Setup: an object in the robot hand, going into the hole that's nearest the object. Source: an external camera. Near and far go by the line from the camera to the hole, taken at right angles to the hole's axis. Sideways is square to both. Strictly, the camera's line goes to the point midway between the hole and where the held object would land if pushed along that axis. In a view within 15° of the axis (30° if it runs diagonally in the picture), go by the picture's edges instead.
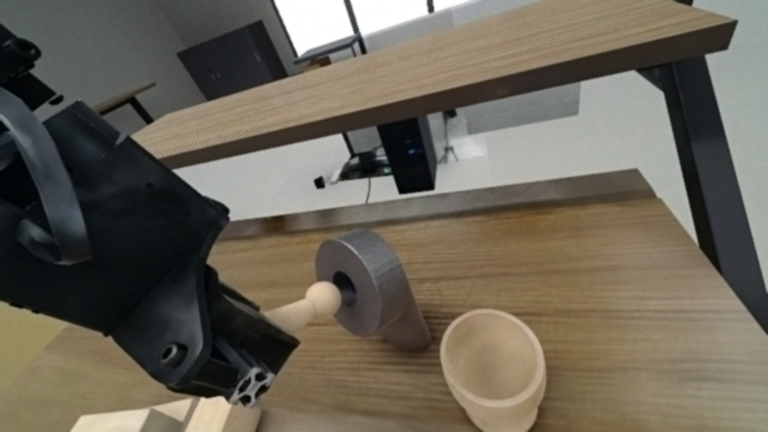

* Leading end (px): (336, 291)
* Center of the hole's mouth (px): (344, 288)
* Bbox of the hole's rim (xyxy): [332, 271, 356, 306]
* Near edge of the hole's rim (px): (353, 284)
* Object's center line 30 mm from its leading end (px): (293, 317)
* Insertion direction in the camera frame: [0.70, -0.25, 0.67]
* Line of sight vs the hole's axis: 60.4°
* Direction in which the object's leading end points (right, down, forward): [0.63, -0.26, 0.73]
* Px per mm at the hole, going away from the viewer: 0.8
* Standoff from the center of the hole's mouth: 6 mm
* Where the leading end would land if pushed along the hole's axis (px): (344, 288)
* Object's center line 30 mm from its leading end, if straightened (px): (290, 315)
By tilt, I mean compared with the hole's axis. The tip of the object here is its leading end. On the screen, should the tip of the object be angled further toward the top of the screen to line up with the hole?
No
